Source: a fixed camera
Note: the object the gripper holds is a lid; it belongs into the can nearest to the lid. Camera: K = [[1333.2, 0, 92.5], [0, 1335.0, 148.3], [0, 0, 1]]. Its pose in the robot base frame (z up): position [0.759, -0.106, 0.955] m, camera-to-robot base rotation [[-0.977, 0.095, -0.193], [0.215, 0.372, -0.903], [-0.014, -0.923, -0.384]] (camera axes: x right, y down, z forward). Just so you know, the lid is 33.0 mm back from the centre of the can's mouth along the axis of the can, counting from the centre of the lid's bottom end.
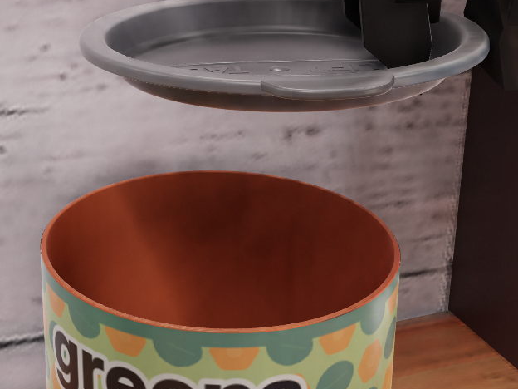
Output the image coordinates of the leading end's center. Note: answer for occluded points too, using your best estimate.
[279, 71]

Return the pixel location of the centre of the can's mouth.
[218, 240]

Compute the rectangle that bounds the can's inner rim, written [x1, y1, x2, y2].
[47, 172, 393, 328]

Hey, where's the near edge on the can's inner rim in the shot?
[212, 328]

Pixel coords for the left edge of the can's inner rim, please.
[47, 233]

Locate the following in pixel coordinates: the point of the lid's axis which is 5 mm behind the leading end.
[280, 42]

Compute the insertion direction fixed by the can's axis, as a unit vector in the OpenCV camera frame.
[0.01, 0.92, 0.38]

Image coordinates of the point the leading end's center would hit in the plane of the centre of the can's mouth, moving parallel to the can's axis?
[272, 251]

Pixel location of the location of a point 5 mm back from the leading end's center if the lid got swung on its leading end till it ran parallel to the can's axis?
[280, 42]

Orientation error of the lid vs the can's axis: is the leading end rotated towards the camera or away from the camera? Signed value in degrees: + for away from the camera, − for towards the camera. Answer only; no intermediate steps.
-4.9

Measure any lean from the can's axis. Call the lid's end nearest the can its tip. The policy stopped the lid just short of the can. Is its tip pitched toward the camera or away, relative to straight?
Its tip is pitched toward the camera.

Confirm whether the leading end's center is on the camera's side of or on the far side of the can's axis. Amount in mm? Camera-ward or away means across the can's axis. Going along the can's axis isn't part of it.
3.4 mm to the camera's side

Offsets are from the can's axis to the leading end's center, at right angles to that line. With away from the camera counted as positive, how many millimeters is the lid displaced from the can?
-3.4 mm

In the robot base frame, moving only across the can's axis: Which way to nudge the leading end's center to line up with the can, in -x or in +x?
+x

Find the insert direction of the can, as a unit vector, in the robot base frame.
[0.00, 0.00, -1.00]

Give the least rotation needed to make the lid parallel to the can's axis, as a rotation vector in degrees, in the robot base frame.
[-5, 0, 0]

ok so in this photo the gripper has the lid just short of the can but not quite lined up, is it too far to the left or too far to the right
too far to the right

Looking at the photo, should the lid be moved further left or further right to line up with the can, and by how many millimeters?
Further left, 9.4 mm

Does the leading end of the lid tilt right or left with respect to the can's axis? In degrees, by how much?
1.4 degrees right

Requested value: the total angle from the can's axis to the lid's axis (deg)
5.0
